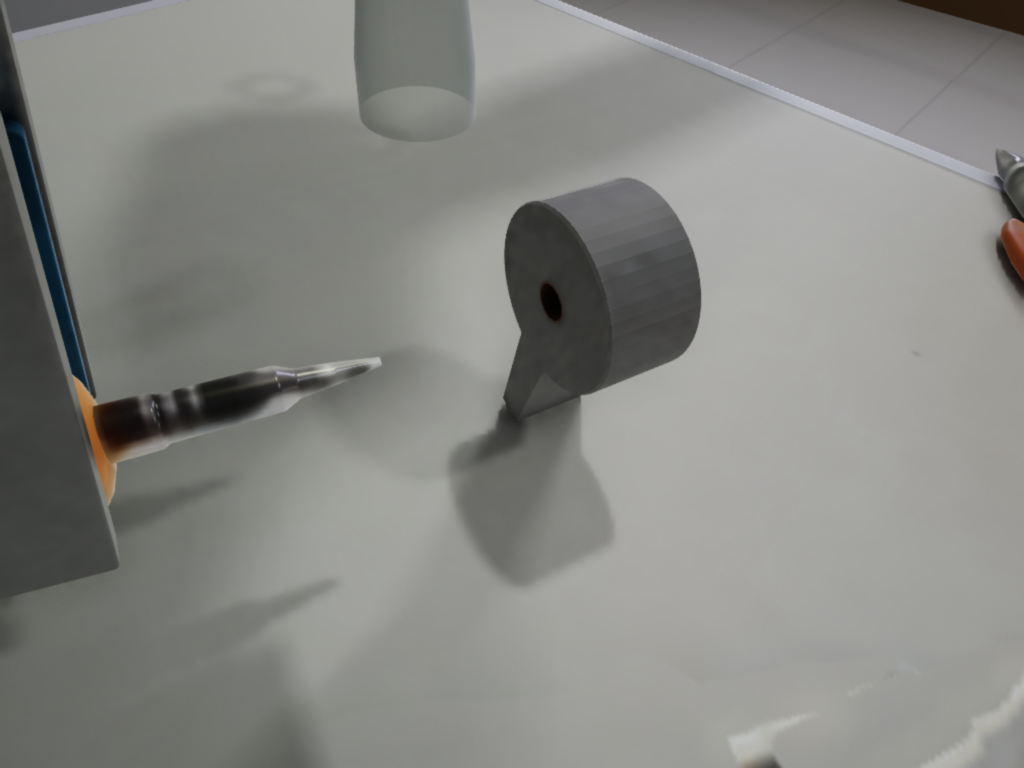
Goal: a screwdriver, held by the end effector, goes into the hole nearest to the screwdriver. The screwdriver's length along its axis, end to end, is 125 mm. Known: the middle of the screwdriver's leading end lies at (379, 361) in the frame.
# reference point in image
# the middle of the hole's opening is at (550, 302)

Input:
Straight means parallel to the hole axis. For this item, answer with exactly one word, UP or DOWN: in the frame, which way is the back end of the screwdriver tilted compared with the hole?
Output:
UP
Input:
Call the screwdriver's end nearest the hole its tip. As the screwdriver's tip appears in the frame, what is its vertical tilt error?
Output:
Tip tilted down
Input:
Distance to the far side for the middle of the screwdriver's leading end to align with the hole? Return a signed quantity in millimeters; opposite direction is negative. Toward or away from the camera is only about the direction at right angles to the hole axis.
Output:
0.3
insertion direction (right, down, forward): [0.87, -0.33, 0.36]
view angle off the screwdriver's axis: 77°
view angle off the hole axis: 64°
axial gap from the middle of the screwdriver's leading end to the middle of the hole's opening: 35.0 mm
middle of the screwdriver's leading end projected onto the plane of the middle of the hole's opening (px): (552, 303)
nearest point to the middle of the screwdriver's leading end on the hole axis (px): (379, 360)
